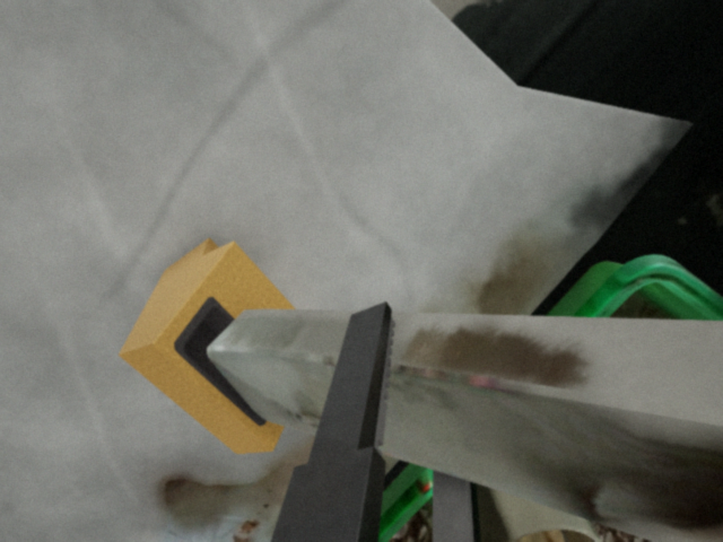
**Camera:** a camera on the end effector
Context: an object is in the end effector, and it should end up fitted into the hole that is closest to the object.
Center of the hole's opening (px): [236, 362]
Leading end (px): [250, 365]
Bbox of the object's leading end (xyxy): [203, 314, 290, 415]
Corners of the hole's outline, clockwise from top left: [214, 303], [283, 373], [258, 420], [180, 349]
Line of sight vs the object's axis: 32.1°
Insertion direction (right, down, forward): [-0.77, 0.26, 0.59]
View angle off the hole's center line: 37.9°
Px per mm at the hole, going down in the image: 2.1
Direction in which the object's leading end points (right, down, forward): [-0.69, 0.04, 0.72]
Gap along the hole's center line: 12.6 mm
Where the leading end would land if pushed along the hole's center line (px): [233, 369]
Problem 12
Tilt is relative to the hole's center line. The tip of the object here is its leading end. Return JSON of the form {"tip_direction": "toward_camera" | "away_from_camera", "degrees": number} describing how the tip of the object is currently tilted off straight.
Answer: {"tip_direction": "away_from_camera", "degrees": 9.5}
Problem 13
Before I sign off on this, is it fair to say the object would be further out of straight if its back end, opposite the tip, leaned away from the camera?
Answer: No
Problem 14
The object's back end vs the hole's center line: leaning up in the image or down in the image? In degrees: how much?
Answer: Down, 12.2°
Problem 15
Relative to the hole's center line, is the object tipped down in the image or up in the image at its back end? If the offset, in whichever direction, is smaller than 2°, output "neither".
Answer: Down
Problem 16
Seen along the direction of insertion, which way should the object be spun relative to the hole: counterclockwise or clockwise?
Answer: It should be spun counterclockwise.
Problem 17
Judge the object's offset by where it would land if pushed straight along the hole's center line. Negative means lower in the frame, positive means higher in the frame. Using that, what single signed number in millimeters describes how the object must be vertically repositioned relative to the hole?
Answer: +2.7 mm
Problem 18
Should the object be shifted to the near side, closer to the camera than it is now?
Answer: No
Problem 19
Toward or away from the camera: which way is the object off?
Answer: Toward the camera
